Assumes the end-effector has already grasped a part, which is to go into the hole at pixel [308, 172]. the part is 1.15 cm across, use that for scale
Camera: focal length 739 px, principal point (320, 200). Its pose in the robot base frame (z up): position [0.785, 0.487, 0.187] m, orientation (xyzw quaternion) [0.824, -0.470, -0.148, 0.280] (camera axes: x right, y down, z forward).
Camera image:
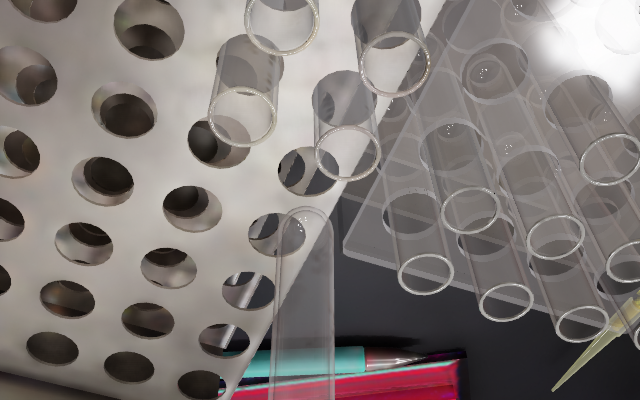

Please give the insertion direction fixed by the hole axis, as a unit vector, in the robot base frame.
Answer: [0.00, 0.00, -1.00]
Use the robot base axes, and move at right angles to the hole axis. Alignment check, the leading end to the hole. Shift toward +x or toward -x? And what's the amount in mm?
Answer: 8.0 mm +x
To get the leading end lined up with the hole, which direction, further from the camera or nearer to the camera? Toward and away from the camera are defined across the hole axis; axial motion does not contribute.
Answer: nearer
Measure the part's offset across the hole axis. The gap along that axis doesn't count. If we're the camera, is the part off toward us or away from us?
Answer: away from us
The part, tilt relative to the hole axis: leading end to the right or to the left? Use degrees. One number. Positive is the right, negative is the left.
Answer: 1
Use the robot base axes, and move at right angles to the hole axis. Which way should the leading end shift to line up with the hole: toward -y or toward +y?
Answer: +y
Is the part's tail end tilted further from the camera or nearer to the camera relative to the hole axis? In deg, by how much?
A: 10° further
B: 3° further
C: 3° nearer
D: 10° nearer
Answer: A
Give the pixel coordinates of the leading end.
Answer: (306, 212)
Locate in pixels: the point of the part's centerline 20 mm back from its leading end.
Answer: (304, 289)
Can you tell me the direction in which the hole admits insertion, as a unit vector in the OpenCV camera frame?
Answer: [-0.02, -0.60, 0.80]
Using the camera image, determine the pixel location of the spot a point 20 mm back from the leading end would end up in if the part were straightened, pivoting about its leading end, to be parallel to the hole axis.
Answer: (306, 277)
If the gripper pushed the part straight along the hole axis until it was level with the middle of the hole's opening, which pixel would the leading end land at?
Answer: (306, 206)
